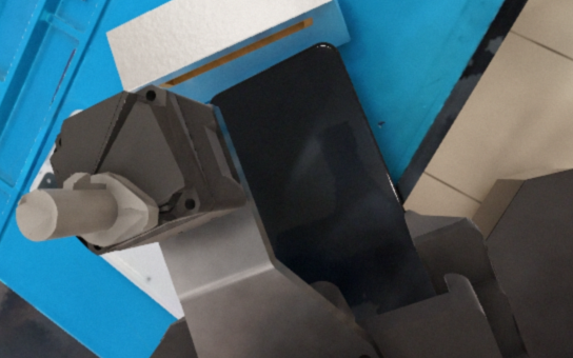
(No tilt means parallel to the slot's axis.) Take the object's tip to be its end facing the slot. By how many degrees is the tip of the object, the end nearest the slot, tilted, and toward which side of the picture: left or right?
5° to the left
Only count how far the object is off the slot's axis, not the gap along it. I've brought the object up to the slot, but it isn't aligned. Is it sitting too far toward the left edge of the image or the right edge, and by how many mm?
The right edge, 13.0 mm
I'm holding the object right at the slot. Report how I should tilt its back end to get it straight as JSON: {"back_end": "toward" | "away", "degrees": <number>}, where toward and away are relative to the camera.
{"back_end": "toward", "degrees": 6}
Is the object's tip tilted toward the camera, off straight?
Yes.
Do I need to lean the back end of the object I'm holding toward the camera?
Yes.
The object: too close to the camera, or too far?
Too far
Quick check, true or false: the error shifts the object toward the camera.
False
